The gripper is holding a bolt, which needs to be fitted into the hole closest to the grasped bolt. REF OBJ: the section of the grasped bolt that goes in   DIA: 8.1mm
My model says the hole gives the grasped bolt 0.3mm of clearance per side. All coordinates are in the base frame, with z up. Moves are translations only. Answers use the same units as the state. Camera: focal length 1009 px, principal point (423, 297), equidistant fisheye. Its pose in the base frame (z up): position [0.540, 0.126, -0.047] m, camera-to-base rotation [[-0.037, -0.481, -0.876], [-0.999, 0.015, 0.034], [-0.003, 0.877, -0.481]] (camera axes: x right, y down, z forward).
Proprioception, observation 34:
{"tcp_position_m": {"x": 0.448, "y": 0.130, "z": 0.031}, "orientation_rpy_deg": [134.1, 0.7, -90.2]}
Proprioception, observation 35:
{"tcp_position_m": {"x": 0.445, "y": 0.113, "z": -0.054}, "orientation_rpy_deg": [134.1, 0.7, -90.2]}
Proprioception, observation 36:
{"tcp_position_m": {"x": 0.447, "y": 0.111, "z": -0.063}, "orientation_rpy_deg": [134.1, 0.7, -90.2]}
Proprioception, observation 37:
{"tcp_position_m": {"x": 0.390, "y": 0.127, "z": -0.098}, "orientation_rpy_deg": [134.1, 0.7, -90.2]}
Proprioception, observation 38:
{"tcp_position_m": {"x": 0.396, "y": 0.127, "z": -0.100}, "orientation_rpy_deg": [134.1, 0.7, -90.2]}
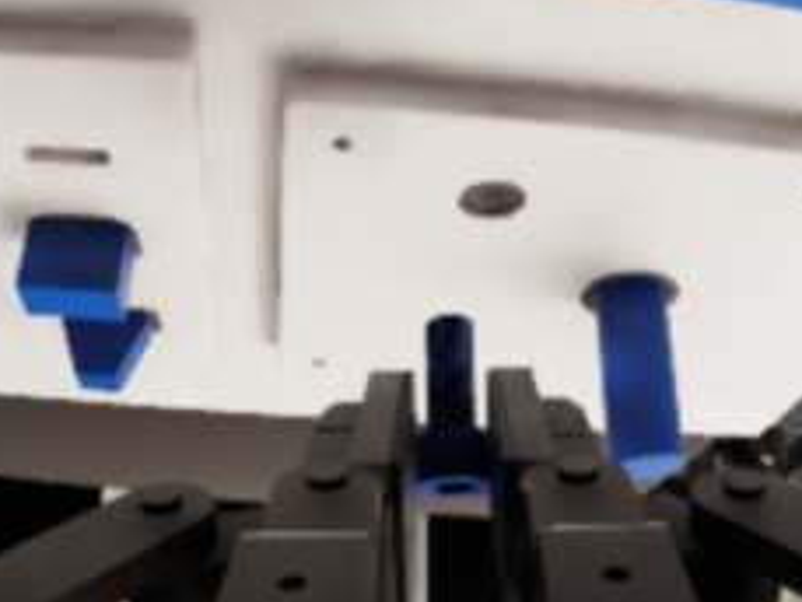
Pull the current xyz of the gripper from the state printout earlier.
{"x": 0.396, "y": 0.127, "z": -0.100}

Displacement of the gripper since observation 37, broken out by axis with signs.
{"x": 0.006, "y": 0.000, "z": -0.002}

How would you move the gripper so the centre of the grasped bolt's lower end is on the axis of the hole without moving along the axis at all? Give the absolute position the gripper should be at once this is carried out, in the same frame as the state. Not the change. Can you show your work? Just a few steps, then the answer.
Now at {"x": 0.396, "y": 0.127, "z": -0.100}
Move by {"x": -0.008, "y": -0.008, "z": 0.000}
x: 0.396 - 0.008 = 0.388
y: 0.127 - 0.008 = 0.119
z: -0.100 + 0.000 = -0.100
Final answer: {"x": 0.388, "y": 0.119, "z": -0.100}

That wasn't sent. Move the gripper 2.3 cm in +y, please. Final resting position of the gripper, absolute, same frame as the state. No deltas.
{"x": 0.396, "y": 0.150, "z": -0.100}
